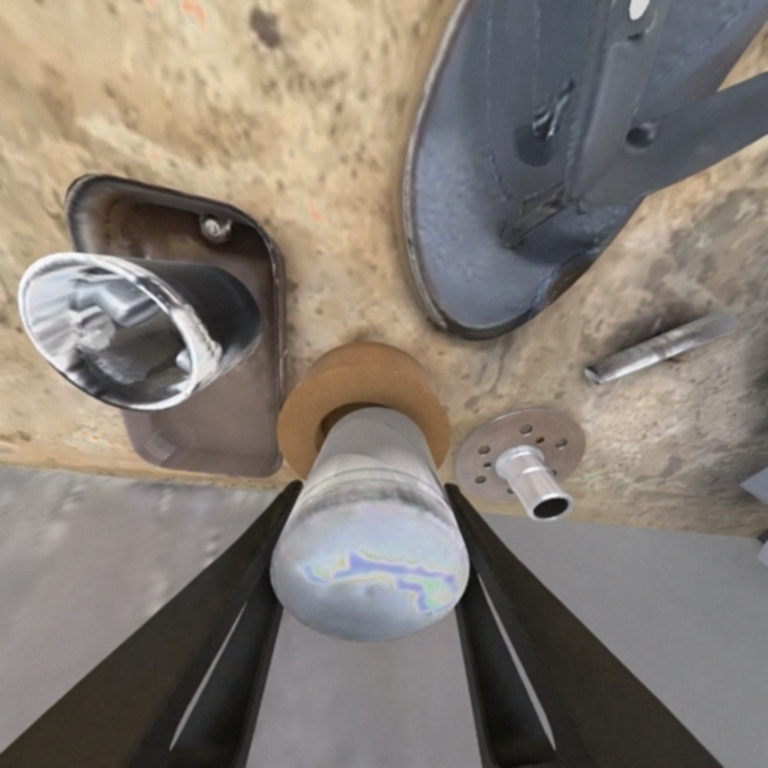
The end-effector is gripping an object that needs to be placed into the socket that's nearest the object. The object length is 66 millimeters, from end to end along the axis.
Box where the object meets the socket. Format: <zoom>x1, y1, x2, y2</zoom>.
<zoom>170, 330, 560, 720</zoom>
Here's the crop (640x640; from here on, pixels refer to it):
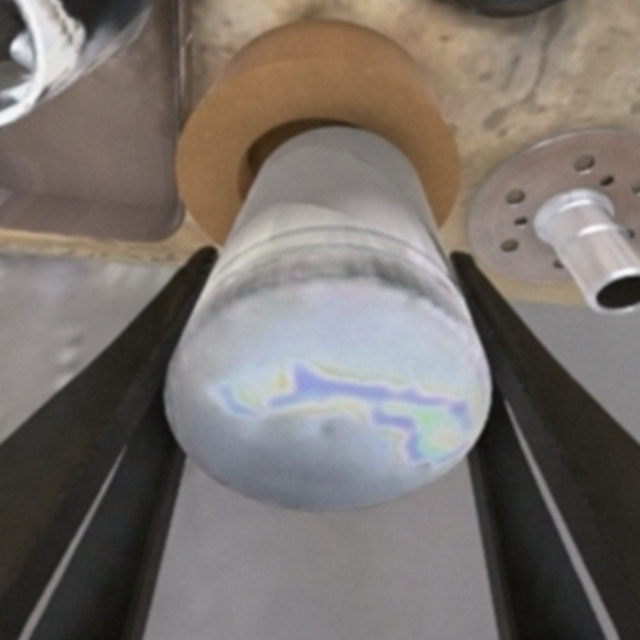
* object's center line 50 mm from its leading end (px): (335, 351)

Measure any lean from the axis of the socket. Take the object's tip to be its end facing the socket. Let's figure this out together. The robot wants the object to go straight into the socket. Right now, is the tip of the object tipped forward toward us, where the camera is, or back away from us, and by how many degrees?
Back away from us, 10 degrees.

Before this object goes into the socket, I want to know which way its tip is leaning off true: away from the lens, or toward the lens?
Away from the lens
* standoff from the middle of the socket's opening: 9.6 mm
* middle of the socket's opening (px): (319, 189)
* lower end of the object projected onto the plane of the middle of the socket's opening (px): (338, 188)
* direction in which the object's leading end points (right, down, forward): [-0.02, -0.30, 0.95]

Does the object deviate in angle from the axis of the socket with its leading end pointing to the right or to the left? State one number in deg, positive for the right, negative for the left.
0
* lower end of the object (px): (337, 208)

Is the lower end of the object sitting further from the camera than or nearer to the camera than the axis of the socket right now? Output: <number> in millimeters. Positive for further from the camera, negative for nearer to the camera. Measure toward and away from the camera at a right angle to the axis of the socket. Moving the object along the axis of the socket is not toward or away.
-1.0
